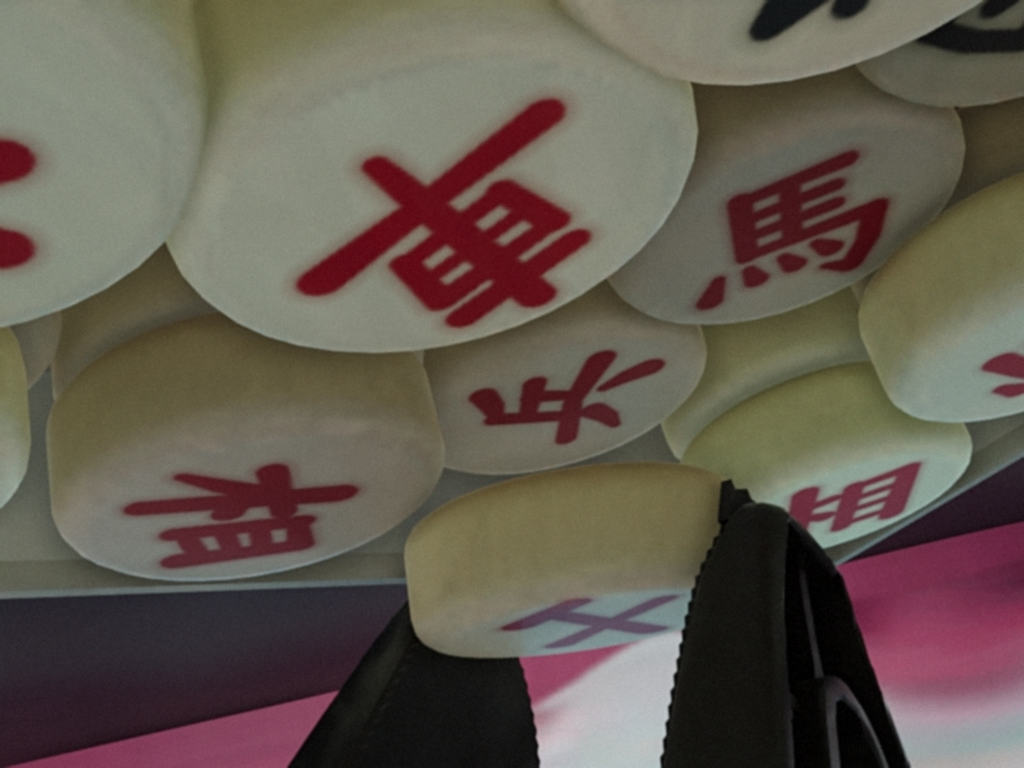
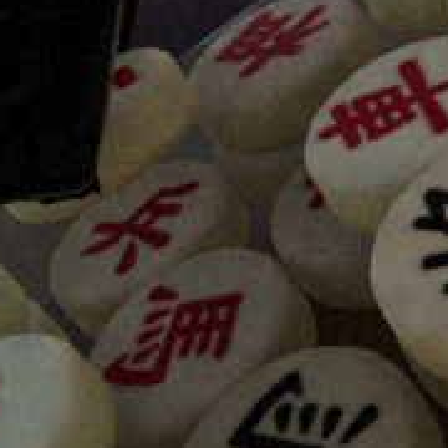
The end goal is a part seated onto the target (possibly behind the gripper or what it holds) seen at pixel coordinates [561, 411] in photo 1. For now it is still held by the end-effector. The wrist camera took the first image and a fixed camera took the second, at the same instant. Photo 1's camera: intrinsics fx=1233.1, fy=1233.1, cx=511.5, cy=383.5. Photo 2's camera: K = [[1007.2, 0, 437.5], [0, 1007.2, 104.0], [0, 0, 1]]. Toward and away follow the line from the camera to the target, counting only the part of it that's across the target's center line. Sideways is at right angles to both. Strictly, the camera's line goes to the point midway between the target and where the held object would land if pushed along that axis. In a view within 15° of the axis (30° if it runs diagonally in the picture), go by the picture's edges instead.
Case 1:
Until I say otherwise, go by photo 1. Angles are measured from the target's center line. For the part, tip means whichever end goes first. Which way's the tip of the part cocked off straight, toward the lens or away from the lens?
Toward
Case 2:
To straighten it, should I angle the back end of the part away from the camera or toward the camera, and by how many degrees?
Toward the camera, 5 degrees
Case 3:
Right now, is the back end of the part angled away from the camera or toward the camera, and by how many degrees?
Away from the camera, 5 degrees
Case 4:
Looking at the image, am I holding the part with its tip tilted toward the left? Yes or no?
No
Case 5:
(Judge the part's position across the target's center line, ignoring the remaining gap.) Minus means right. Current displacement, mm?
1.5 mm
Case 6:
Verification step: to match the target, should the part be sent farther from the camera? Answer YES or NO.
YES
